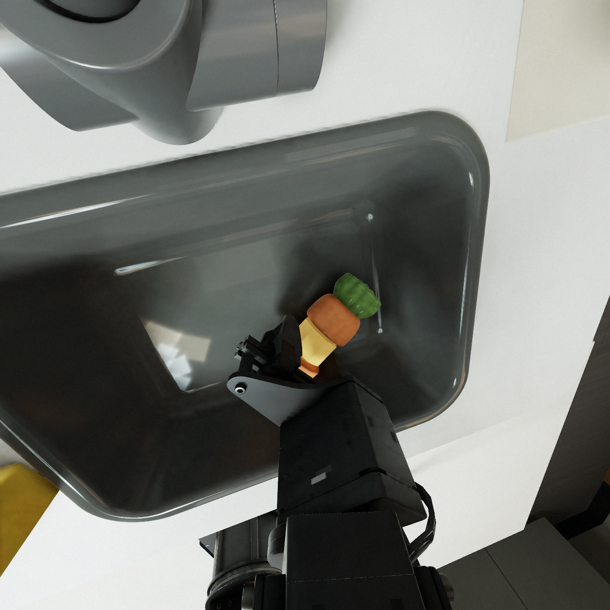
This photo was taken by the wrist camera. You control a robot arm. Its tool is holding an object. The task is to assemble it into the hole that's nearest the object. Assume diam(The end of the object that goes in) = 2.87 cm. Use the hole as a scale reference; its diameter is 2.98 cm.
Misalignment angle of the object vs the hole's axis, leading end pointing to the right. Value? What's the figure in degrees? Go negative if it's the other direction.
-1
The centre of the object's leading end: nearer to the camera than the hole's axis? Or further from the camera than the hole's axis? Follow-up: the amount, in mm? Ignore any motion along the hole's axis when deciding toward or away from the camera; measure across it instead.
Hard to tell from this view: somewhere between 18 mm nearer and 1 mm further. A closer look or another angle would help.
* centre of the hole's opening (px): [323, 329]
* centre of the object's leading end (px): [321, 331]
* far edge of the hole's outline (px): [325, 327]
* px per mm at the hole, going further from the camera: 0.2
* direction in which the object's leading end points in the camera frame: [0.67, -0.74, -0.12]
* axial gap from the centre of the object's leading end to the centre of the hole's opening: 2 mm
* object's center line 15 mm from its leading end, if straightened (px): [307, 346]
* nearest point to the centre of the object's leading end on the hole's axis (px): [322, 331]
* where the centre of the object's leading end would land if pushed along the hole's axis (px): [323, 329]
